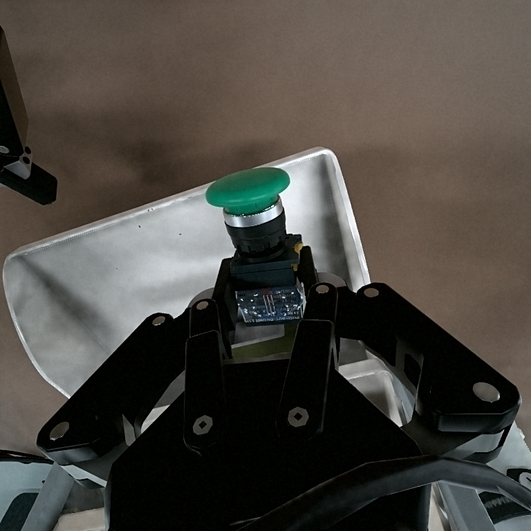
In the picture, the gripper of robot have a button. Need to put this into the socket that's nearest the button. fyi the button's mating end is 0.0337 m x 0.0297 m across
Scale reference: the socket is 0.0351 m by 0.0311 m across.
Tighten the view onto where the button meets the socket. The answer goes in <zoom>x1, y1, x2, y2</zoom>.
<zoom>130, 120, 420, 410</zoom>
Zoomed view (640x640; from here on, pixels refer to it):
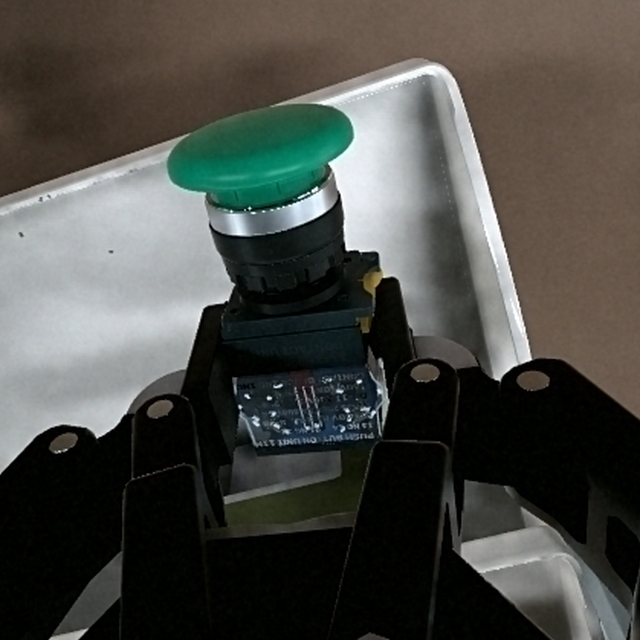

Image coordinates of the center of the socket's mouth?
(270, 444)

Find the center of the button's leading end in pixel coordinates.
(323, 414)

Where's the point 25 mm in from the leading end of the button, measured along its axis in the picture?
(305, 337)

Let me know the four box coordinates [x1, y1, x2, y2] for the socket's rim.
[209, 393, 330, 500]

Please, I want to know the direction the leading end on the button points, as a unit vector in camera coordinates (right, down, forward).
[0.20, 0.83, 0.51]

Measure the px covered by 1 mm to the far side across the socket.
2.3

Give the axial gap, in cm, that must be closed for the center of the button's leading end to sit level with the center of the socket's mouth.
1.2 cm

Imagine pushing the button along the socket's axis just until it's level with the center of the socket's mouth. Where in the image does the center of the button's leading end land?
(336, 444)

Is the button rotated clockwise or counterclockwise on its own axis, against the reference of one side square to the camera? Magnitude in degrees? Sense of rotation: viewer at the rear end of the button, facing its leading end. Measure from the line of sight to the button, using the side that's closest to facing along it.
13.3 degrees clockwise

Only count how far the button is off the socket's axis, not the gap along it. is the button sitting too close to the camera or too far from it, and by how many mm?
too close to the camera, 12 mm

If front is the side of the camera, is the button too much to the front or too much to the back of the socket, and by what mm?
Too much to the front, 12 mm.

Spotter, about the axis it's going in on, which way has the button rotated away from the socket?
Clockwise

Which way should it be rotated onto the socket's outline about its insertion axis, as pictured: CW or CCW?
CCW

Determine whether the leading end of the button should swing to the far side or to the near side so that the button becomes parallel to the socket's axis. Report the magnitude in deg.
0.8 degrees to the far side

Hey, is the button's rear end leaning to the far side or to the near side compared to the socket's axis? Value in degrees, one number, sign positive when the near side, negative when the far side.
-0.8

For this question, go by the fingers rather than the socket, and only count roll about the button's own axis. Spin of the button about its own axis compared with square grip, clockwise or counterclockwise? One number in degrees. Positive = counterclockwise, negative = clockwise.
-4.7

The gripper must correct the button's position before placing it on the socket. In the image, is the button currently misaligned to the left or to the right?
To the right

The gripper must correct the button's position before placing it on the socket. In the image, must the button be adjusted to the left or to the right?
To the left

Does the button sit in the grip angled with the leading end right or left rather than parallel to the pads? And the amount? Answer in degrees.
0.5 degrees right
